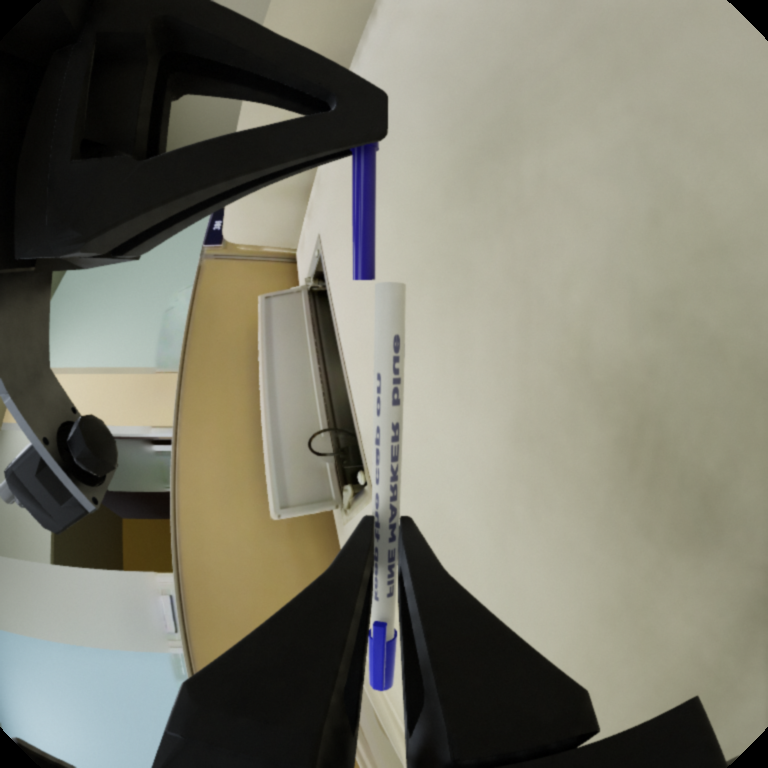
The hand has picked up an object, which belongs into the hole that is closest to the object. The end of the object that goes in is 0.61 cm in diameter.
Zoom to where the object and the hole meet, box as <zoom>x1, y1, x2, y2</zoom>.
<zoom>270, 160, 420, 310</zoom>
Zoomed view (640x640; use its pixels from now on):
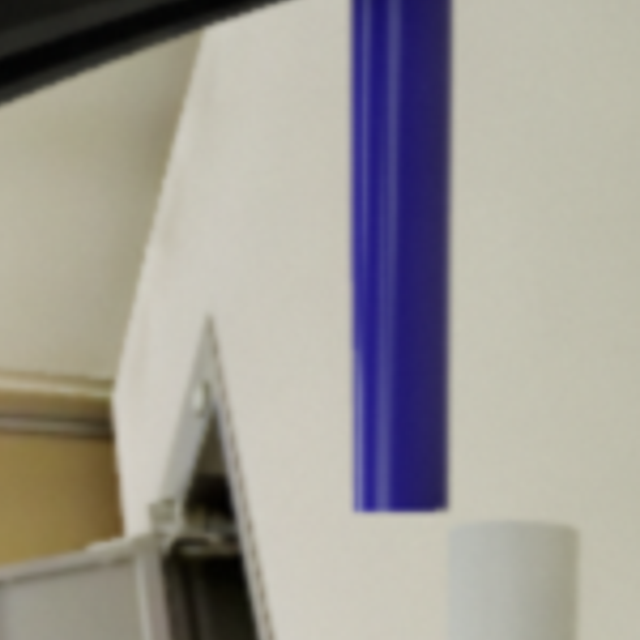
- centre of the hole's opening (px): (514, 531)
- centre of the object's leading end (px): (401, 510)
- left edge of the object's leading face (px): (353, 511)
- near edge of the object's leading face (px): (400, 512)
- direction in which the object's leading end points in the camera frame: [0.00, 0.95, 0.32]
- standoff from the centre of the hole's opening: 1.2 mm
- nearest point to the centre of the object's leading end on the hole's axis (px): (514, 512)
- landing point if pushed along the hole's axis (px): (401, 530)
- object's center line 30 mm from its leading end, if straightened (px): (414, 78)
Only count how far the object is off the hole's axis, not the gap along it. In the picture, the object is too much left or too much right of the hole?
Too much left
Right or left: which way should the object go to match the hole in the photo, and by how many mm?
Right, 7.0 mm
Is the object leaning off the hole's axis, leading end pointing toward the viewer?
no
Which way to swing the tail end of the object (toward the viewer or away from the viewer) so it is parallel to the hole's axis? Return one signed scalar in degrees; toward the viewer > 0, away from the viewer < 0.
-11
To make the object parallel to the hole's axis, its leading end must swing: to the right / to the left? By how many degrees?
left, 1°
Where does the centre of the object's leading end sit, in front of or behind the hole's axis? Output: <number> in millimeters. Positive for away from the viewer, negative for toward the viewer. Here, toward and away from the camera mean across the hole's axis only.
0.3
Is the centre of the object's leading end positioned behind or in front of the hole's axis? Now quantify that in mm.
behind, 0.3 mm
